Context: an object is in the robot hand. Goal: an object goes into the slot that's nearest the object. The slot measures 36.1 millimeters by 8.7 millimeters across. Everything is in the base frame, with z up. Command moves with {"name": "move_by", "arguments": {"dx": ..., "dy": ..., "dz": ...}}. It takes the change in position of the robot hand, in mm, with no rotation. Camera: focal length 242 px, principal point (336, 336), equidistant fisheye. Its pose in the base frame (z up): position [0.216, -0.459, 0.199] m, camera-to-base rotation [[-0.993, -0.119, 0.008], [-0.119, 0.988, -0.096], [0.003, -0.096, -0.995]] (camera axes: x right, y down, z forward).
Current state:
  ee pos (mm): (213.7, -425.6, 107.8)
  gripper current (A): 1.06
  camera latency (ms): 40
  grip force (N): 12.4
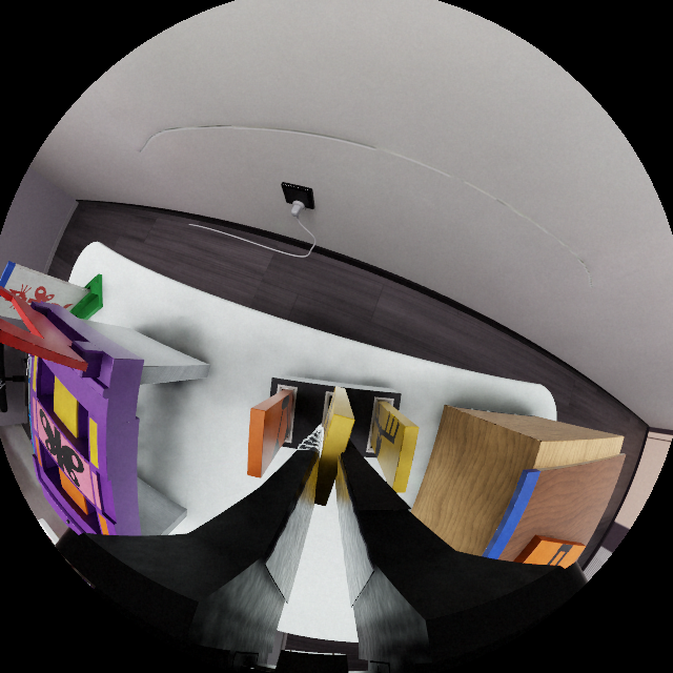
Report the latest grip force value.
12.4 N
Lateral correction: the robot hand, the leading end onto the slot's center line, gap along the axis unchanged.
{"name": "move_by", "arguments": {"dx": -0.1, "dy": 8.1, "dz": 0.0}}
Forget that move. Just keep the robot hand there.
{"name": "move_by", "arguments": {"dx": 0.0, "dy": 0.0, "dz": 0.0}}
